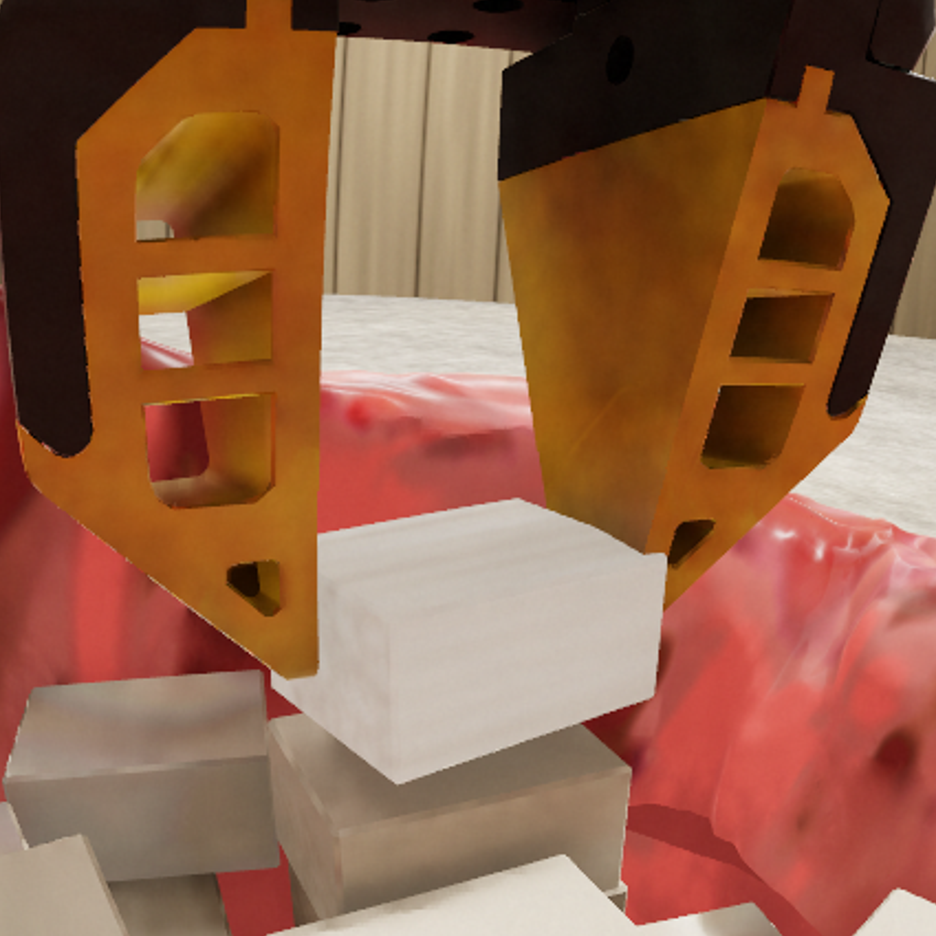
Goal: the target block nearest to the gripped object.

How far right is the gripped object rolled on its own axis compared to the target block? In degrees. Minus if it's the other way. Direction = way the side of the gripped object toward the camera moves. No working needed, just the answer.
+12
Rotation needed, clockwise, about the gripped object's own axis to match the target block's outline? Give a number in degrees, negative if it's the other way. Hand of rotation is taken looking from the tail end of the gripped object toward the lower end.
+12
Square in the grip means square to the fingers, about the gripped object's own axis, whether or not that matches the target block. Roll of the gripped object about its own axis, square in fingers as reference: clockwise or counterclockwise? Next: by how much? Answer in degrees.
counterclockwise, 12 degrees
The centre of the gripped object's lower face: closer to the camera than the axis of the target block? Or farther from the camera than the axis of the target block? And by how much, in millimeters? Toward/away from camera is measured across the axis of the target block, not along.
farther, 0.5 mm
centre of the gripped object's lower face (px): (462, 694)
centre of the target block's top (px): (443, 741)
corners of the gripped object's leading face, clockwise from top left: (269, 689), (512, 625), (657, 698), (395, 789)
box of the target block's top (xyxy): [263, 670, 637, 835]
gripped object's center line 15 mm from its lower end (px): (465, 568)
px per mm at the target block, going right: 8.6
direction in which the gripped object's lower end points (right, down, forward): [-0.07, 0.89, 0.45]
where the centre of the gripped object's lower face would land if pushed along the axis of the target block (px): (461, 739)
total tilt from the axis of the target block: 1 degree
